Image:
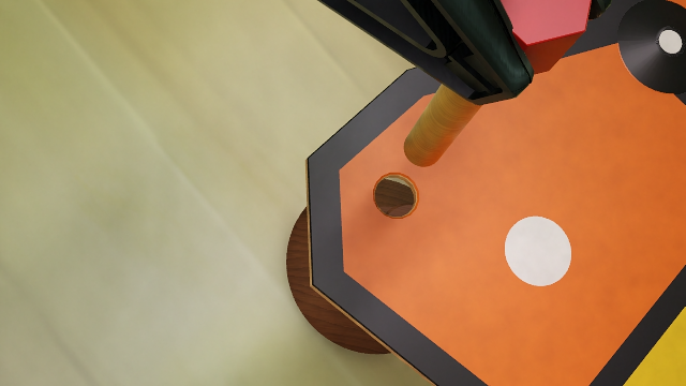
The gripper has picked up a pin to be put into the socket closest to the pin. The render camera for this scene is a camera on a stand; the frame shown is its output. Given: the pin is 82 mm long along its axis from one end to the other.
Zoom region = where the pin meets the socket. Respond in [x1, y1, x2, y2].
[330, 90, 490, 250]
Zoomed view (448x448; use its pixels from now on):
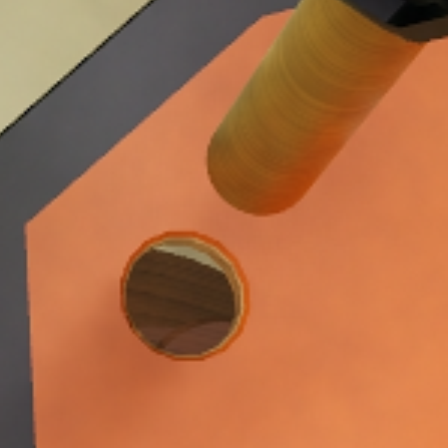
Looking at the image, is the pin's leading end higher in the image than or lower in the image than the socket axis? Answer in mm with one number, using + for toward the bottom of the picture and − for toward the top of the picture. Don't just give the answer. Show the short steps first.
Leading end at (255, 168), socket at (185, 295)
Gap along the axis ≈ 20.8 mm
Pushed straight in, it lands at (184, 238)
Its miss has a component of 56.8 px toward the top of the picture
Scale that way ≈ 12.19 px/mm
Offset = 56.8 / 12.19 = 4.7 mm
=> -4.7
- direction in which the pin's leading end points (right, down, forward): [-0.13, 0.23, 0.96]
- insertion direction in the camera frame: [-0.21, 0.23, 0.95]
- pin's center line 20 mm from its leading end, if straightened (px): (337, 88)
